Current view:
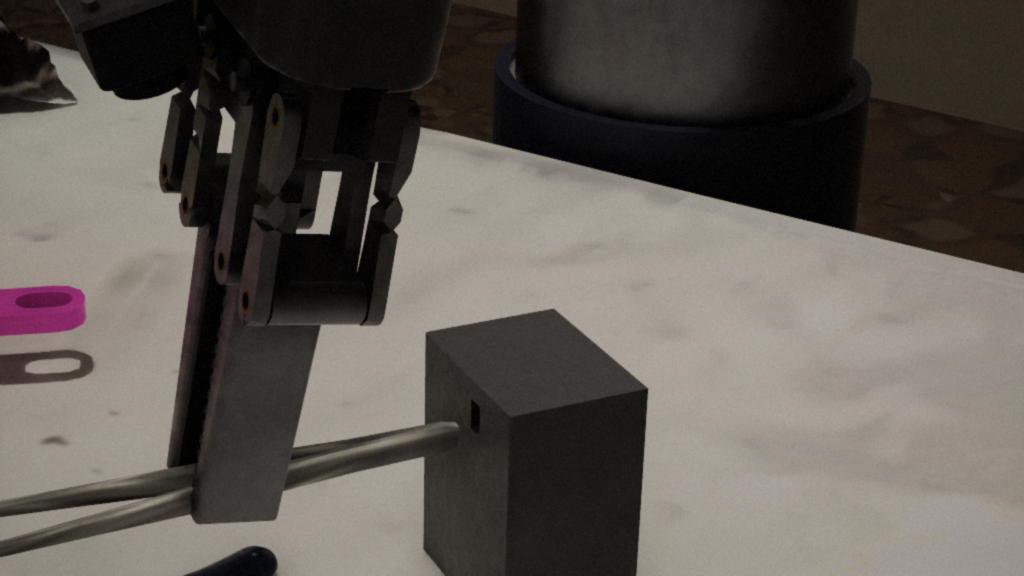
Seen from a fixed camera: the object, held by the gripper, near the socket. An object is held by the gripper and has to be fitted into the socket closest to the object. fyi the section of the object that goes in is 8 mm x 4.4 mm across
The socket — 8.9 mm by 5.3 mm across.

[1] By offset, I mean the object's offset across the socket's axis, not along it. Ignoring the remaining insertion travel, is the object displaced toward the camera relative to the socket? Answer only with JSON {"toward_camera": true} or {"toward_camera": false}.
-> {"toward_camera": false}

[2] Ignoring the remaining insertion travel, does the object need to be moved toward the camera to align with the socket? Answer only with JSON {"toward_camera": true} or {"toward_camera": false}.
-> {"toward_camera": true}

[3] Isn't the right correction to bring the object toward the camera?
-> Yes

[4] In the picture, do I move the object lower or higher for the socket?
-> Move it higher in the picture.

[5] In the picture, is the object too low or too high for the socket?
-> It's too low in the picture.
